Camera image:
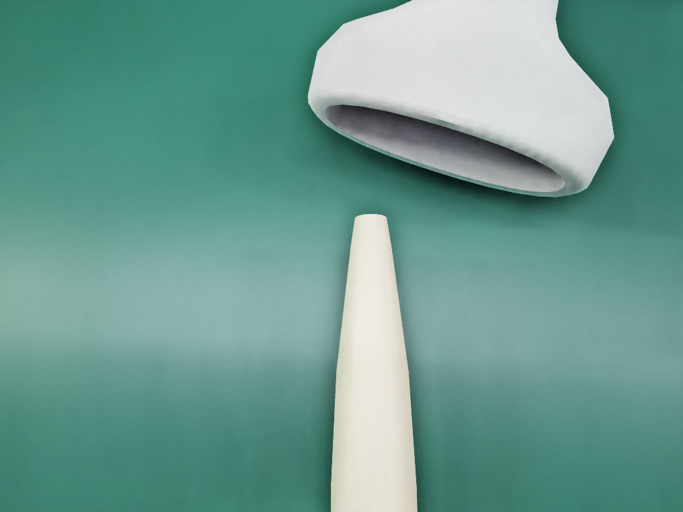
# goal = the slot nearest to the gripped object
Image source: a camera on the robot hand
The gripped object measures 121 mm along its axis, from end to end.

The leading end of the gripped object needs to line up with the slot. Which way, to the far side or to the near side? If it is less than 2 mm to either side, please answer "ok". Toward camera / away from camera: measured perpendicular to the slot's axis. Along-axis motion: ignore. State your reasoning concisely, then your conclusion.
Leading end at (370, 218), slot at (439, 149)
Gap along the axis ≈ 8.2 mm
Pushed straight in, it lands at (401, 134)
Its miss has a component of 1.7 px to the near side
Scale that way ≈ 4.55 px/mm
Offset = 1.7 / 4.55 = 0.4 mm
=> ok
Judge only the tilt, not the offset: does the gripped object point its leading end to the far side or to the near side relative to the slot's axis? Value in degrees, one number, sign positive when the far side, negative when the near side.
1
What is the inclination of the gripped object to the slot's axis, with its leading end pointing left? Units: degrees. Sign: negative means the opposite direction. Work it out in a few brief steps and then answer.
Leading end at (370, 218)
20 mm back along its center line: (373, 461)
If it were straight, that would be at (286, 443)
The difference has a component of 87.5 px right
At about 12.52 px/mm, that's 87.5 / 12.52 = 7.0 mm
Its rear end leans asin(7.0 / 20) = 20° that way, so its leading end points left
=> 20
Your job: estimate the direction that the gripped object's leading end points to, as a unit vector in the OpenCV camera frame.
[0.00, -0.98, 0.19]
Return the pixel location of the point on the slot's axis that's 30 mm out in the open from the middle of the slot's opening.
(320, 481)
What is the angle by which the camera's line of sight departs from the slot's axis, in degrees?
67°
